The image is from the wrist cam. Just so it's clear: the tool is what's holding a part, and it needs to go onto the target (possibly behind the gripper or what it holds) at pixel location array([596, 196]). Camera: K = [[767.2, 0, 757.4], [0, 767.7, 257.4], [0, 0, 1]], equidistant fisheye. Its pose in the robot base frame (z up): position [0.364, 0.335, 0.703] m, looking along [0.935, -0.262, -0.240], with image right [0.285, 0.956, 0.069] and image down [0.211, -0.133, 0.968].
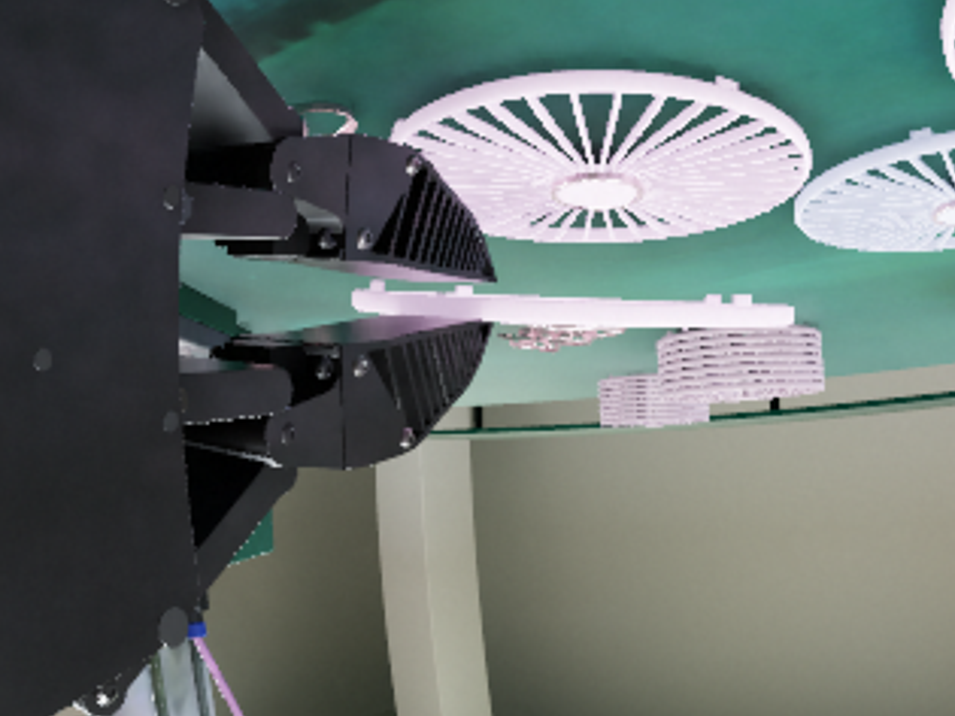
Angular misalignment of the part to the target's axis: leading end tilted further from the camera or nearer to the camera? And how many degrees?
nearer, 12°

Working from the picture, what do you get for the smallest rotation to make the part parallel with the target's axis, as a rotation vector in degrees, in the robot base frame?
[-8, -9, 0]

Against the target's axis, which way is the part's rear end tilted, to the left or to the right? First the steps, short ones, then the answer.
Leading end at (574, 289)
10 mm back along its center line: (573, 321)
If it were straight, that would be at (574, 320)
The difference has a component of 1.7 px to the left
At about 3.1 px/mm, that's 1.7 / 3.1 = 0.5 mm
Its rear end leans asin(0.5 / 10) = 3° that way, so its leading end points to the right
=> left

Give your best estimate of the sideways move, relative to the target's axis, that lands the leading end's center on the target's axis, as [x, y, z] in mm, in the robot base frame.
[1.7, 8.0, 0.0]

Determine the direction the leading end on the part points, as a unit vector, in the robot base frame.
[-0.15, 0.15, -0.98]

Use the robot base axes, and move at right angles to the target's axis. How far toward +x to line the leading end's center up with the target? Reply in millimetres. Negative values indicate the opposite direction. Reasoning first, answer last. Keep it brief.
Move to the right ≈ 7.8 mm, along [0.48, 0.88, 0.00]
Move further from the camera ≈ -2.4 mm, along [0.88, -0.48, 0.00]
x: 7.8 × 0.48 + -2.4 × 0.88 = 1.6 mm
=> 1.6

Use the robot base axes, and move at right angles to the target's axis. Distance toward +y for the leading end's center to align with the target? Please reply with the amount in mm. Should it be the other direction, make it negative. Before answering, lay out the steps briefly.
Move to the right ≈ 7.8 mm, along [0.48, 0.88, 0.00]
Move further from the camera ≈ -2.4 mm, along [0.88, -0.48, 0.00]
y: 7.8 × 0.88 + -2.4 × -0.48 = 8.0 mm
=> 8.0

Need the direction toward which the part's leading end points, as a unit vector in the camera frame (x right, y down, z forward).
[0.03, -1.00, 0.06]

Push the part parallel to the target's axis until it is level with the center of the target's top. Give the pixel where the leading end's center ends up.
(573, 199)
